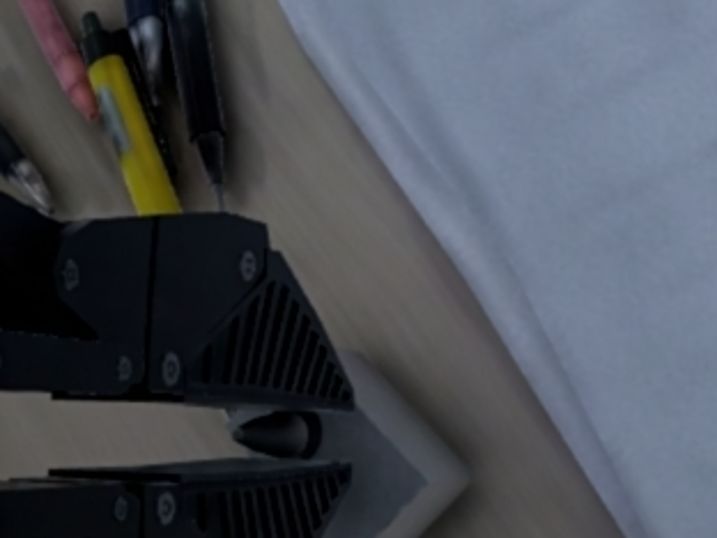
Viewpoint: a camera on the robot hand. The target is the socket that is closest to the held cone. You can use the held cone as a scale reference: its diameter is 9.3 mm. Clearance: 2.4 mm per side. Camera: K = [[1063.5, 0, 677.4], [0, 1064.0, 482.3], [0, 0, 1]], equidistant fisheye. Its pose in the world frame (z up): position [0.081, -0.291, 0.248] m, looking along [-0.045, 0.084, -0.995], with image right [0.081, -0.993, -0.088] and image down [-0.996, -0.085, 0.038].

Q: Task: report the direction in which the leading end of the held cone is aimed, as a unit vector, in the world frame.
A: [0.00, -0.05, -1.00]
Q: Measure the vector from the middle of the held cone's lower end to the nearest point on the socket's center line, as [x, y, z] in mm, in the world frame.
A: [0.2, 6.4, 0.0]
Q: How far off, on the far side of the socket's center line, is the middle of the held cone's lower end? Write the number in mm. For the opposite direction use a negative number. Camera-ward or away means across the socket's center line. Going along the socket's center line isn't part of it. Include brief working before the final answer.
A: Leading end at [287, 435], socket at [293, 432]
Gap along the axis ≈ 15.9 mm
Pushed straight in, it lands at [319, 435]
Its miss has a component of 26.4 px to the near side
Scale that way ≈ 4.13 px/mm
Offset = 26.4 / 4.13 = 6.4 mm
Final answer: -6.4
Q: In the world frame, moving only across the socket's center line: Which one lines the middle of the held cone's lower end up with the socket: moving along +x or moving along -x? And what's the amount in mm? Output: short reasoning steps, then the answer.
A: Move toward the bottom of the picture ≈ -0.6 mm, along [-1.00, -0.06, 0.00]
Move to the far side ≈ 6.4 mm, along [-0.06, 1.00, 0.00]
x: -0.6 × -1.0 + 6.4 × -0.06 = 0.2 mm
Final answer: 0.2 mm +x
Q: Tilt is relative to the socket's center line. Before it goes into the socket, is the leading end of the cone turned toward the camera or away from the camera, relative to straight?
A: toward
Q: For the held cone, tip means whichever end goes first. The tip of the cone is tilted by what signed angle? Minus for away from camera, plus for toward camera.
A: +3°
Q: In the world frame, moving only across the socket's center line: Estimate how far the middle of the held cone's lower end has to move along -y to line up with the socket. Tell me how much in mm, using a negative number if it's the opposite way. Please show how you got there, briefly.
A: Move toward the bottom of the picture ≈ -0.6 mm, along [-1.00, -0.06, 0.00]
Move to the far side ≈ 6.4 mm, along [-0.06, 1.00, 0.00]
y: -0.6 × -0.06 + 6.4 × 1.0 = 6.4 mm
Final answer: -6.4
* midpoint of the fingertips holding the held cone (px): [289, 435]
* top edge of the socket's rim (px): [294, 399]
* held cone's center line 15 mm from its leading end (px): [250, 434]
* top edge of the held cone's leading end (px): [288, 411]
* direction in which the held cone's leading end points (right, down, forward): [0.14, -0.03, 0.99]
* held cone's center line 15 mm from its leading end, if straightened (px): [253, 434]
